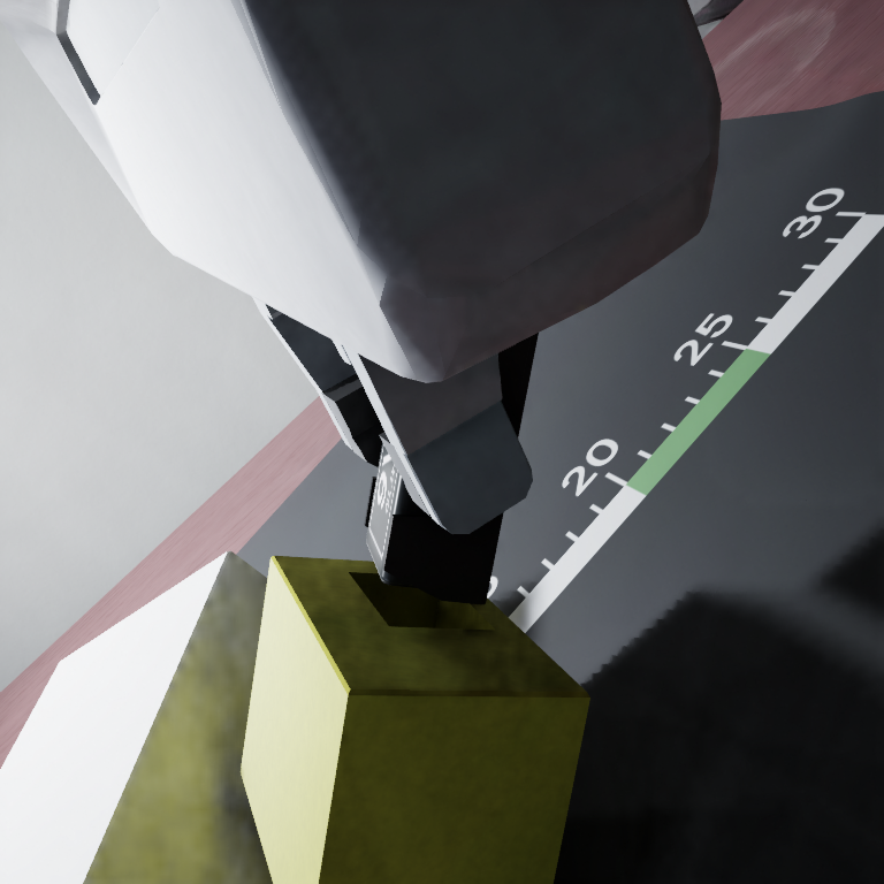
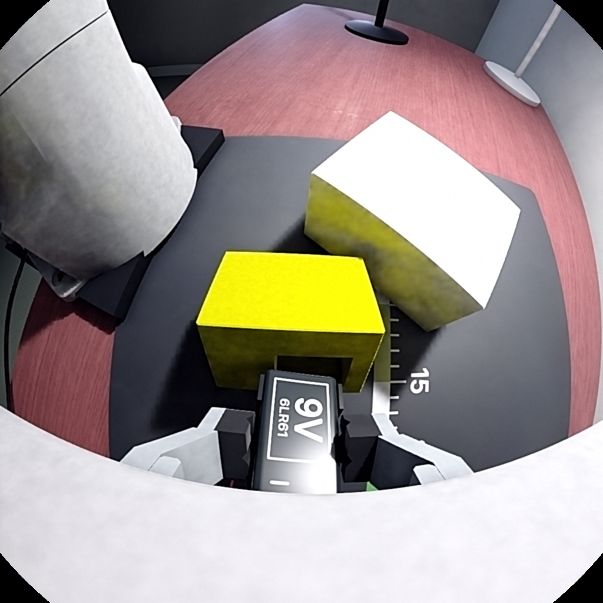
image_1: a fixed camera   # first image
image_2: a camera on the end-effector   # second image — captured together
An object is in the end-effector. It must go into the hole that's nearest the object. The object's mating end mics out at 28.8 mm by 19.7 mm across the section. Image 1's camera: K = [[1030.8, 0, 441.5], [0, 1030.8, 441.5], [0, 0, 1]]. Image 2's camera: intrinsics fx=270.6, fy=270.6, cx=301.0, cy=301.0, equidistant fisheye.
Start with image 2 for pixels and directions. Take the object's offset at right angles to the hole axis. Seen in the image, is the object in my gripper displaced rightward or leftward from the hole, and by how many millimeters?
Leftward, 6 mm

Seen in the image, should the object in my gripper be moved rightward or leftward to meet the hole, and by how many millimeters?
Rightward, 6 mm

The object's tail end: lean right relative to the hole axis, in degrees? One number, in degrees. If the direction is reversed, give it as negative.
-0.9

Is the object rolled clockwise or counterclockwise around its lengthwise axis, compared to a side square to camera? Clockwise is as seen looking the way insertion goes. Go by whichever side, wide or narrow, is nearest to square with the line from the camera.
clockwise

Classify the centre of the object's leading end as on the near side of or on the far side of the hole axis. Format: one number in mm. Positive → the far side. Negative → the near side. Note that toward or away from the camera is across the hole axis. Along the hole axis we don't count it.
-3

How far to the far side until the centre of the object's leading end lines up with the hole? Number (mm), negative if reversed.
+3

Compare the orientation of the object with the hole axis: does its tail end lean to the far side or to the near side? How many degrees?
0.5 degrees to the far side

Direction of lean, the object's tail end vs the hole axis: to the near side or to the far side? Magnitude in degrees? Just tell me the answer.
0.5 degrees to the far side

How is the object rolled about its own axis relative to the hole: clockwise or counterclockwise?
clockwise

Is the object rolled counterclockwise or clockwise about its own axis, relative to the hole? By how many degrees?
8.0 degrees clockwise

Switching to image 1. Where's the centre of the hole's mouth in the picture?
(418,599)

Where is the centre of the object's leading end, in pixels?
(421,574)

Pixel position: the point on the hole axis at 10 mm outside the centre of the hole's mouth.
(426,551)

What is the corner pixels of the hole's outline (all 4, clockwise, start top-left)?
(348,572), (443,577), (496,630), (389,626)

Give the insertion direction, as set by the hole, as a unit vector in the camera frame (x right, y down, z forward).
[-0.16, 0.97, 0.16]

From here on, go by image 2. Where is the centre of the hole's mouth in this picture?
(311,372)

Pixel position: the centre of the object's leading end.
(297,383)

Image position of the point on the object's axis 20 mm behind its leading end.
(295,431)

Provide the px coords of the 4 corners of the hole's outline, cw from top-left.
(274,355), (353,357), (343,386), (275,384)

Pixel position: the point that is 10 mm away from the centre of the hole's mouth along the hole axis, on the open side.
(312,393)

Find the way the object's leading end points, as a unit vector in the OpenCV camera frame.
[0.02, -0.65, 0.76]

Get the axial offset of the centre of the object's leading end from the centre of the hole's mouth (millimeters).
7

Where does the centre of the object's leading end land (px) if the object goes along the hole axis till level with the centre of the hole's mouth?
(297,368)

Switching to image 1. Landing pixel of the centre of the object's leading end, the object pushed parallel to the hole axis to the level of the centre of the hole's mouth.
(415,609)
